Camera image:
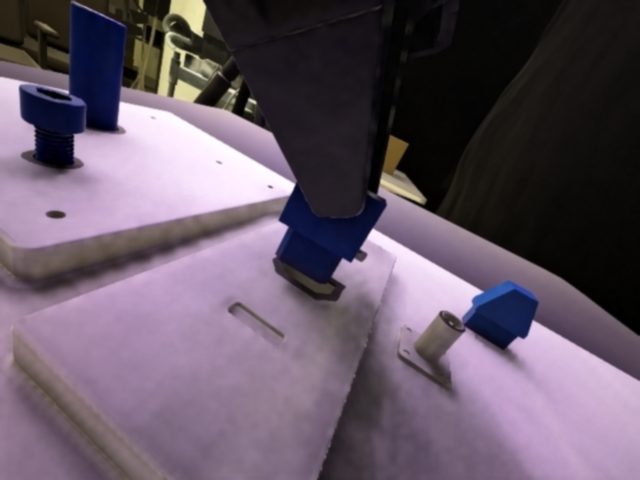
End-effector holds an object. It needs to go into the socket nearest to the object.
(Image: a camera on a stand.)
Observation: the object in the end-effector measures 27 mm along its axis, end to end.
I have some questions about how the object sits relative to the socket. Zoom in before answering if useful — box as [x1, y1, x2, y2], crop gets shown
[190, 200, 370, 380]
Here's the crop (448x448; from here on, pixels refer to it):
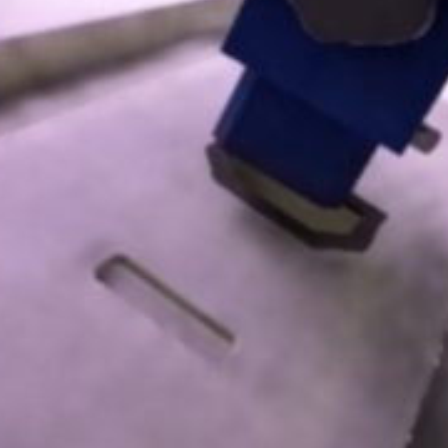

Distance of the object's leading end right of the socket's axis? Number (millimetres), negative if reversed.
-2.5

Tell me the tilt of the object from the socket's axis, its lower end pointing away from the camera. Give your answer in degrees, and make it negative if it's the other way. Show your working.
If it were straight, the object would be seen about 59° from end-on
It's seen about 64° from end-on
Its back end leans 64 - 59 = 5° away from the camera, so its lower end points toward the camera
Final answer: -5

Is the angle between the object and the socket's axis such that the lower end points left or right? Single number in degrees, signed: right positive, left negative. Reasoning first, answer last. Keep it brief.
Lower end at (280, 165)
10 mm back along its center line: (320, 92)
If it were straight, that would be at (315, 92)
The difference has a component of 4.3 px right
At about 9.3 px/mm, that's 4.3 / 9.3 = 0.5 mm
Its back end leans asin(0.5 / 10) = 3° that way, so its lower end points left
Final answer: -3

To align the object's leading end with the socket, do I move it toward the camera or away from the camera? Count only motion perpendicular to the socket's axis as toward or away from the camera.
Away
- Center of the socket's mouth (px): (292, 189)
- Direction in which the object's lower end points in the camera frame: [-0.46, 0.83, 0.33]
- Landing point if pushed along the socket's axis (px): (261, 206)
